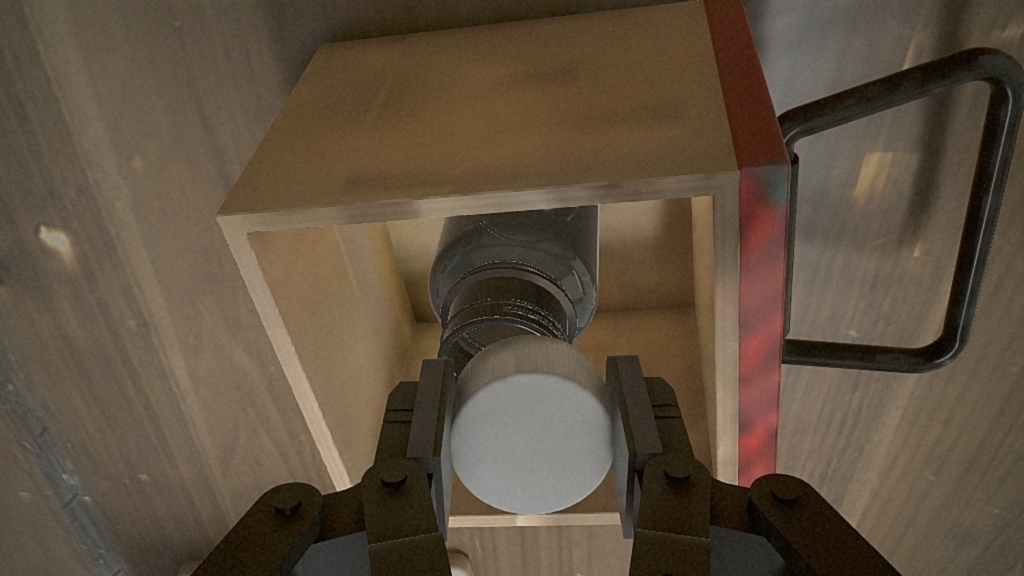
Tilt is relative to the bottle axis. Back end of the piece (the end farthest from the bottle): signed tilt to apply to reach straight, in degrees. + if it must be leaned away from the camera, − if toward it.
17.8°
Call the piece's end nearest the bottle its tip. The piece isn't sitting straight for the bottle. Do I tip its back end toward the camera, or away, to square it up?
Away
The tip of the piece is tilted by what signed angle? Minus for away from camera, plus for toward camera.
-17.8°
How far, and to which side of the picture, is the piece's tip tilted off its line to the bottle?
3.8° to the left
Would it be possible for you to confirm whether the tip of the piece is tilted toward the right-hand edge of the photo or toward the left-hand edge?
It is tilted toward the left-hand edge.
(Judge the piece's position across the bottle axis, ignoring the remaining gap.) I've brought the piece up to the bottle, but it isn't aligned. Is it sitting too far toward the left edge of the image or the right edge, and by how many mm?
The right edge, 7.8 mm
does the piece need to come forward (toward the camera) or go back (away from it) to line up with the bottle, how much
back, 0.7 mm
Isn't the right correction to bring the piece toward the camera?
No
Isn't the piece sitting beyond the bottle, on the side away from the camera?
No
